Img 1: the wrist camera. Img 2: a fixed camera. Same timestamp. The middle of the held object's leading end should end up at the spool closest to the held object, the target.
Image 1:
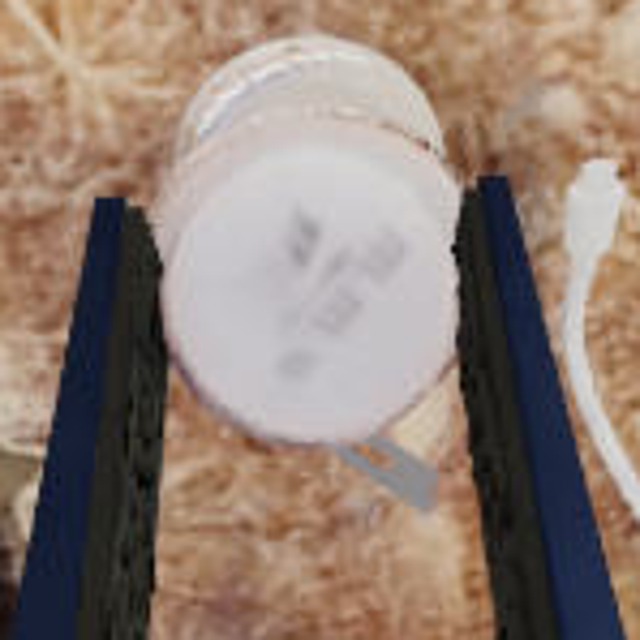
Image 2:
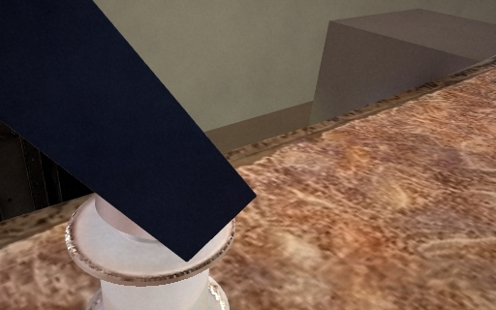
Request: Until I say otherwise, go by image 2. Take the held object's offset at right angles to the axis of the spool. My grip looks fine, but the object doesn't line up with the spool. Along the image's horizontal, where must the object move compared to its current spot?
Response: To the left of it.
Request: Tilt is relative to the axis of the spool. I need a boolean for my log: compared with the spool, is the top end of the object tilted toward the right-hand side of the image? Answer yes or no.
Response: yes
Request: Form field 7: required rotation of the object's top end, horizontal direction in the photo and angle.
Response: Left, 9.3°
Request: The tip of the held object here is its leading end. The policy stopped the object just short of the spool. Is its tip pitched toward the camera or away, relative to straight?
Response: Its tip is pitched toward the camera.
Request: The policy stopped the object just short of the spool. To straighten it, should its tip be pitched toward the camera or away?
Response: Its tip should be pitched away from the camera.
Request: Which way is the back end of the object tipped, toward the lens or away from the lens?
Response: Away from the lens
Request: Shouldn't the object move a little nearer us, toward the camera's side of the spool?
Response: Yes
